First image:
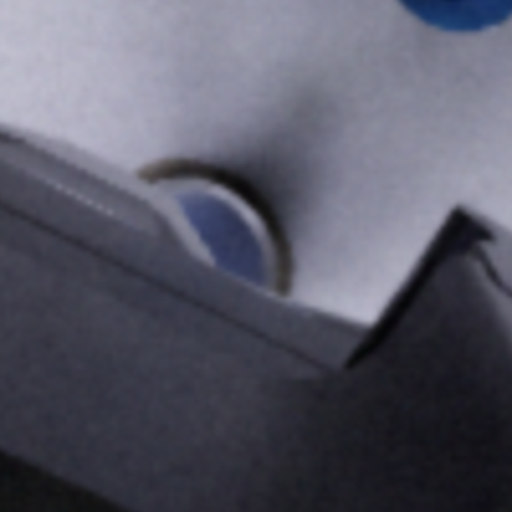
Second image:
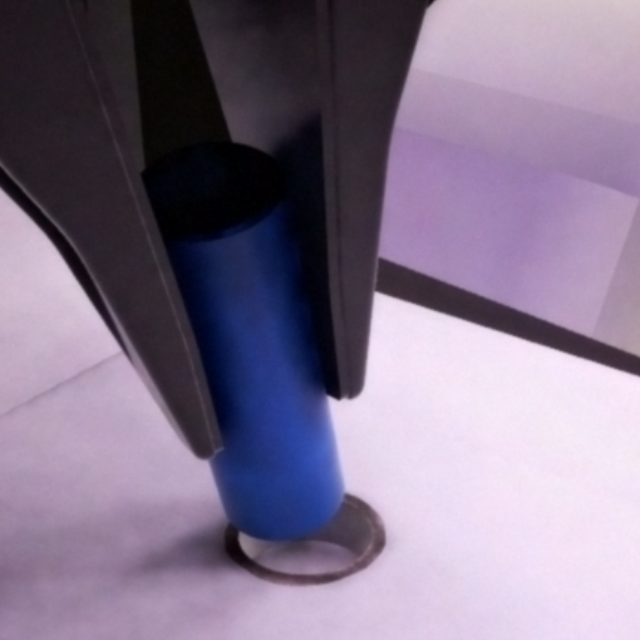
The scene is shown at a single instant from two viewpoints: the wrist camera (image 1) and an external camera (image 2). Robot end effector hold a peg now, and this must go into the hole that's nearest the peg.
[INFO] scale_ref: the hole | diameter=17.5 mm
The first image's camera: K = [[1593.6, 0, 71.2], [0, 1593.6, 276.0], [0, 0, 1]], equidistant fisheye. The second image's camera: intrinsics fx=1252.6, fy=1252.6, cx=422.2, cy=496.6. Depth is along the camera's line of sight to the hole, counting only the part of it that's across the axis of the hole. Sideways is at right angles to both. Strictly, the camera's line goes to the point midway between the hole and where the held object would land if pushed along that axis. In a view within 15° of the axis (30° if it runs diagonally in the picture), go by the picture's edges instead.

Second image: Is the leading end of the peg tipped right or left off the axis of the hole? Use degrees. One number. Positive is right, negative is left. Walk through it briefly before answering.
Leading end at (284,494)
30 mm back along its center line: (240,324)
If it were straight, that would be at (278,282)
The difference has a component of 37.1 px left
At about 8.86 px/mm, that's 37.1 / 8.86 = 4.2 mm
Its back end leans asin(4.2 / 30) = 8° that way, so its leading end points right
Answer: 8
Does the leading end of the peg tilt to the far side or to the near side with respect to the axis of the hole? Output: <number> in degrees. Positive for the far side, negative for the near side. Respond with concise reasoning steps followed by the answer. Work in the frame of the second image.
If it were straight, the peg would be seen about 55° from end-on
It's seen about 40° from end-on
Its back end leans 55 - 40 = 15° to the near side, so its leading end points to the far side
Answer: 15
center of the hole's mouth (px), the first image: (195,257)
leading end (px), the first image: (191,269)
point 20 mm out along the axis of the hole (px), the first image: (118,341)
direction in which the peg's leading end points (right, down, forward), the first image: [0.48, -0.11, 0.87]
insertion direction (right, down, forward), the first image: [0.43, -0.41, 0.81]
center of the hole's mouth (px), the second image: (305,533)
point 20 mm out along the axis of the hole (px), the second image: (303,403)
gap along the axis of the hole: 6.4 mm
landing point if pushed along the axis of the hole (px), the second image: (285,533)
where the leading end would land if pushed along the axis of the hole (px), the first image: (214,244)
